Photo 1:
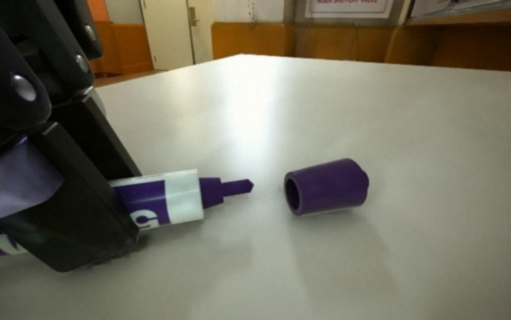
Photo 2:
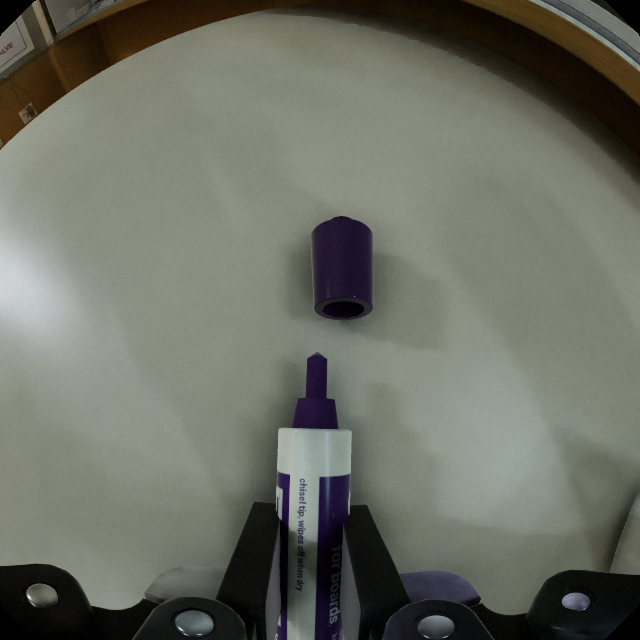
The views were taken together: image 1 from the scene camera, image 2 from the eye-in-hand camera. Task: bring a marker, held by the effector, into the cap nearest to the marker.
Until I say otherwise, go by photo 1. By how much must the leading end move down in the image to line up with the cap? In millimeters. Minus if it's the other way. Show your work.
Leading end at (254, 184), cap at (292, 194)
Gap along the axis ≈ 12.0 mm
Pushed straight in, it lands at (285, 179)
Its miss has a component of 16.1 px up in the image
Scale that way ≈ 2.77 px/mm
Offset = 16.1 / 2.77 = 5.8 mm
So: 5.8
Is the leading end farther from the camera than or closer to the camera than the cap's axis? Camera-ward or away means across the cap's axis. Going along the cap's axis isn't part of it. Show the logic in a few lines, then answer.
Photo 1: leading end at (254, 184), cap at (292, 194)
Photo 2: leading end at (317, 351), cap at (343, 310)
Let g be the gap along the axis, d the offset away from photo 1's camera, and s the offset downward in photo 1
s ≈ -5.8 mm
In photo 1 it looks 12.6 mm out along the axis: 0.93 g + 0.38 d + 0.01 s = 12.6
In photo 2 it looks -6.6 mm across the axis (right is positive): -0.82 d + 0.57 s = -6.6
Solving: g = 12.0 mm, d = 4.0 mm
So: Farther
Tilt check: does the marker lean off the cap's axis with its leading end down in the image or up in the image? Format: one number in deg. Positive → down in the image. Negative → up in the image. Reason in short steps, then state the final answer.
Leading end at (254, 184)
30 mm back along its center line: (166, 198)
If it were straight, that would be at (167, 200)
The difference has a component of 2.0 px up in the image
At about 3.06 px/mm, that's 2.0 / 3.06 = 0.7 mm
Its tail end leans asin(0.7 / 30) = 1° that way, so its leading end points down in the image
So: 1
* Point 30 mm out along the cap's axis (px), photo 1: (207, 211)
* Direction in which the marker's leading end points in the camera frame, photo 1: [0.96, -0.13, 0.25]
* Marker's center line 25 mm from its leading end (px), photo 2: (314, 454)
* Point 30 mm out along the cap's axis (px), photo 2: (344, 425)
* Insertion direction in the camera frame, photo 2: [0.01, -0.93, 0.36]
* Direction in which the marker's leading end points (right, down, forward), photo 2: [0.03, -0.92, 0.38]
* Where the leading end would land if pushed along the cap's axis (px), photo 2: (318, 306)
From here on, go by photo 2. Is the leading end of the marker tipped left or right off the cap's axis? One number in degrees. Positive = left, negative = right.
-1
